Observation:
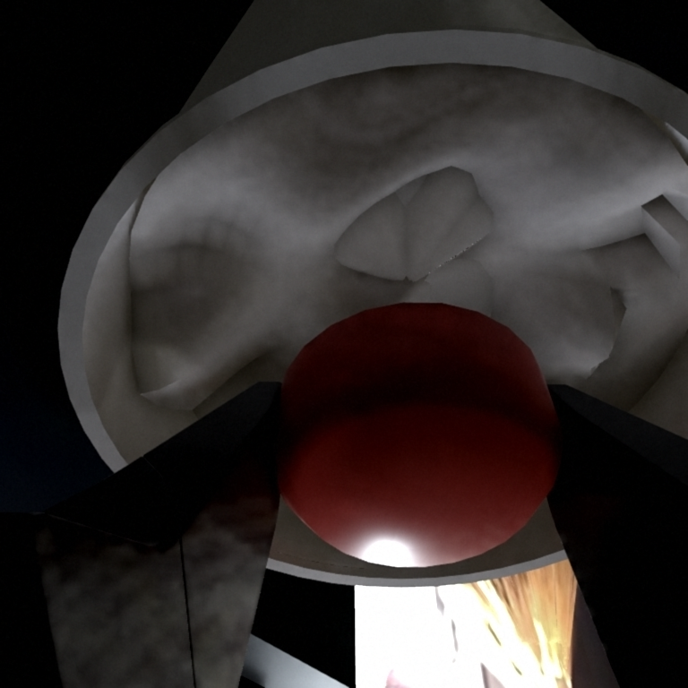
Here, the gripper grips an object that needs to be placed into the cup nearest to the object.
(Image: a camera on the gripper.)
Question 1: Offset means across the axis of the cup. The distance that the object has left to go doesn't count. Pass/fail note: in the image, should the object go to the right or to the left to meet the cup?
To the right
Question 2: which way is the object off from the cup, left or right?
left
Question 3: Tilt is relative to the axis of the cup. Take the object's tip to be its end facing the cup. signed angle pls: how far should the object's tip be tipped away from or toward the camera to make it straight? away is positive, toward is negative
-2°
